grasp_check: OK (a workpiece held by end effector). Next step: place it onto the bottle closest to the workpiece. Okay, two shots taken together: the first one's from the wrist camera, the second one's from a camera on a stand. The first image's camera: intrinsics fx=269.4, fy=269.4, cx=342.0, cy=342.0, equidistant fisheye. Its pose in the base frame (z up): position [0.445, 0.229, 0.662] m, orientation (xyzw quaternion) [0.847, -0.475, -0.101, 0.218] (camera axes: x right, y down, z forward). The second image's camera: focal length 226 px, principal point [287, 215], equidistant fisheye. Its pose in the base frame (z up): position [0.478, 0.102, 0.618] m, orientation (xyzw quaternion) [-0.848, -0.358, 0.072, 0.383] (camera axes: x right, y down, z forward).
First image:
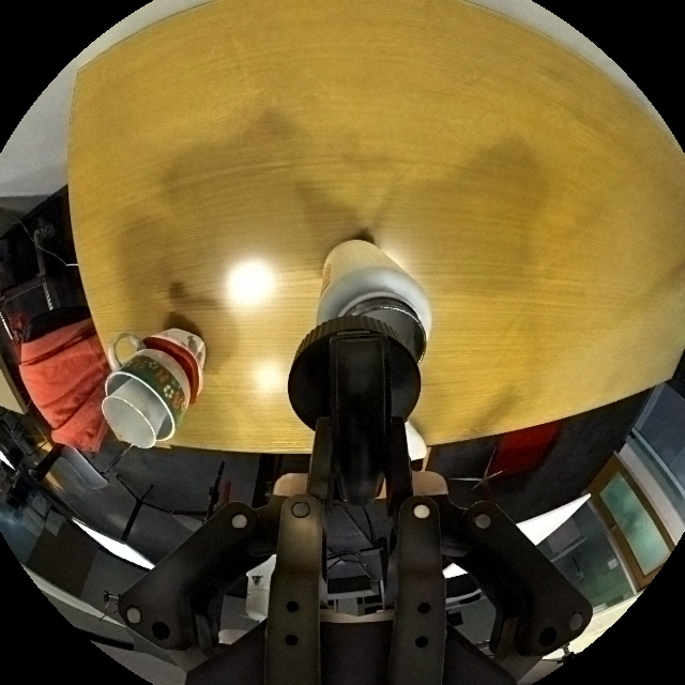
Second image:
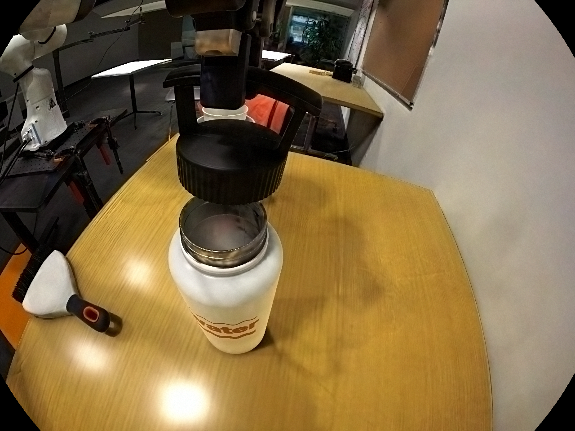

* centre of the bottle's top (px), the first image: [383, 349]
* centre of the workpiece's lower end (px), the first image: [352, 371]
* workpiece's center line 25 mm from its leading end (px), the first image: [355, 396]
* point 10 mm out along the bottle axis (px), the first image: [386, 357]
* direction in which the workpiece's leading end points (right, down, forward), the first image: [-0.02, -0.40, 0.91]
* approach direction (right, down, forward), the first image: [-0.04, -0.46, 0.88]
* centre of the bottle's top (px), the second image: [222, 215]
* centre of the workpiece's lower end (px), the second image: [230, 170]
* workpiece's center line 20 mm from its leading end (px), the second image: [232, 143]
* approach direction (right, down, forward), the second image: [-0.15, 0.70, 0.70]
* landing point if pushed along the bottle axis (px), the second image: [230, 194]
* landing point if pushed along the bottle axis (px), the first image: [350, 353]
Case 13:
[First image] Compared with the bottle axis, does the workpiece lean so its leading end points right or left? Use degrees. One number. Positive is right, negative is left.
0
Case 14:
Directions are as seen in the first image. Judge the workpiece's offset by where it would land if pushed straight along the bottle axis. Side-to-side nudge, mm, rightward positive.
20.8 mm
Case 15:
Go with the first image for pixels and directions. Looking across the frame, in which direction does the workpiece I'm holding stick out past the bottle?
To the left.
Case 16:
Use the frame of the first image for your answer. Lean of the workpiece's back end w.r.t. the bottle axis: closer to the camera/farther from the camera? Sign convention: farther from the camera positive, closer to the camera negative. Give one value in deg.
-4
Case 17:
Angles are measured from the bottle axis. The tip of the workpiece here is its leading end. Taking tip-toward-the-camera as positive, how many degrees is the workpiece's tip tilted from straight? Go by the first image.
-4 degrees
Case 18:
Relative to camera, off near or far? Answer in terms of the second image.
Far
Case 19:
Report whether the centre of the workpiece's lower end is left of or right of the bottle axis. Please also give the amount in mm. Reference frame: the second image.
6.0 mm right
